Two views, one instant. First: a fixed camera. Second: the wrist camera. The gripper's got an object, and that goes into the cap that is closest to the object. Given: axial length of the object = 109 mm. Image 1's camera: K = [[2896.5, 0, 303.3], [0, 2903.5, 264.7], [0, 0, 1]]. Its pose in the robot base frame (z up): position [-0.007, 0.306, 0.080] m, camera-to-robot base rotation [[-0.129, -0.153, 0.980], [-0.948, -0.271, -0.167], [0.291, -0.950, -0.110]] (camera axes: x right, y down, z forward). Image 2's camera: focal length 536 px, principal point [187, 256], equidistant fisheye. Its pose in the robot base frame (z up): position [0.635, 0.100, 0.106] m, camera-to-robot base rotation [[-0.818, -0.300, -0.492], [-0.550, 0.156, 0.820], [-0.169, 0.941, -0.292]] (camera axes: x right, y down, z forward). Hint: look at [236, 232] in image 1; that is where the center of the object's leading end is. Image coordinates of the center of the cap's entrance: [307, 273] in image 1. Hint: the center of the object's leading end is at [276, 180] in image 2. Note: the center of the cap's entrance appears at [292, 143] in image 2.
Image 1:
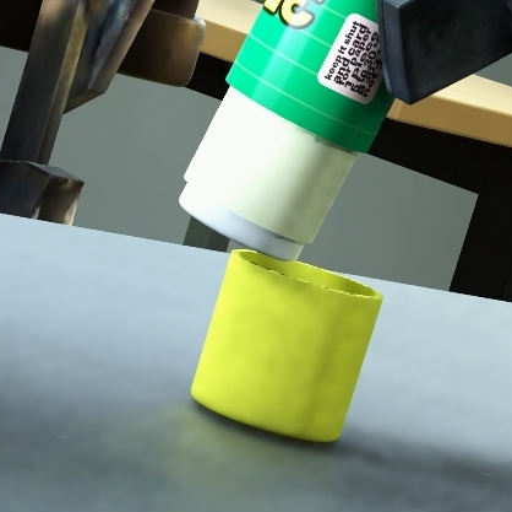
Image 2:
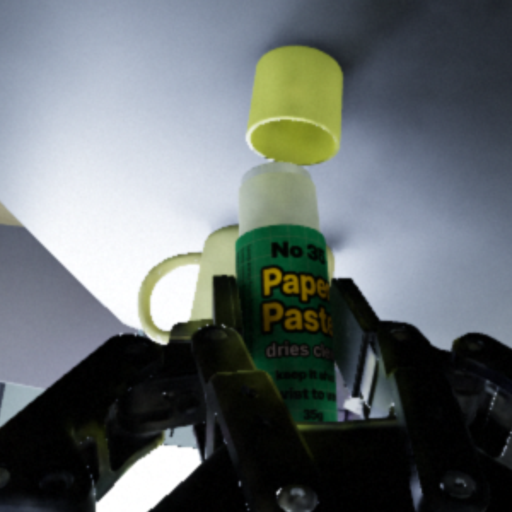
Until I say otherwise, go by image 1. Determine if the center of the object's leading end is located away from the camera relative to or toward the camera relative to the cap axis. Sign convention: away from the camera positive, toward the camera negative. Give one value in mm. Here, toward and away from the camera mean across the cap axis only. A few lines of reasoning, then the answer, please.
Image 1: leading end at [236, 232], cap at [307, 273]
Image 2: leading end at [276, 180], cap at [292, 143]
Let g be the gap along the axis, d the offset away from image 1's camera, and s the offset to the right in image 1
s ≈ -15.2 mm
In image 1 it looks 3.4 mm out along the axis: 0.99 g + 0.11 d = 3.4
In image 2 it looks -4.5 mm across the axis (right is positive): -0.64 d + 0.77 s = -4.5
Solving: g = 4.7 mm, d = -11.3 mm
Answer: -11.3
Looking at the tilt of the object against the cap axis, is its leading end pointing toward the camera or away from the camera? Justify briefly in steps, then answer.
If it were straight, the object would be seen about 84° from end-on
It's seen about 82° from end-on
Its rear end leans 84 - 82 = 2° toward the camera, so its leading end points away from the camera
Answer: away
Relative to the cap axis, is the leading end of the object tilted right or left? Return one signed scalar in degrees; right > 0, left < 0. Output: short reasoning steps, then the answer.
Leading end at [236, 232]
30 mm back along its center line: [309, 90]
If it were straight, that would be at [282, 78]
The difference has a component of 29.2 px right
At about 5.38 px/mm, that's 29.2 / 5.38 = 5.4 mm
Its rear end leans asin(5.4 / 30) = 10° that way, so its leading end points left
Answer: -10
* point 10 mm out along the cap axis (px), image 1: [323, 223]
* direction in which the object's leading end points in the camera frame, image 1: [-0.46, 0.88, 0.14]
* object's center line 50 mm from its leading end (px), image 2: [284, 319]
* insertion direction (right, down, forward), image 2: [0.17, -0.94, 0.29]
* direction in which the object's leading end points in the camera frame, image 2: [0.02, -0.92, 0.40]
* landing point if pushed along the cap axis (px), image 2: [277, 168]
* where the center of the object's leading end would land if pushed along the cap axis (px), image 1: [229, 256]
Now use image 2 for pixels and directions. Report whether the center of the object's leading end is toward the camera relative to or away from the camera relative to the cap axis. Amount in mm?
away, 18.5 mm
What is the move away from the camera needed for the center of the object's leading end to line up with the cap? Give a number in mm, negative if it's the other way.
-18.5
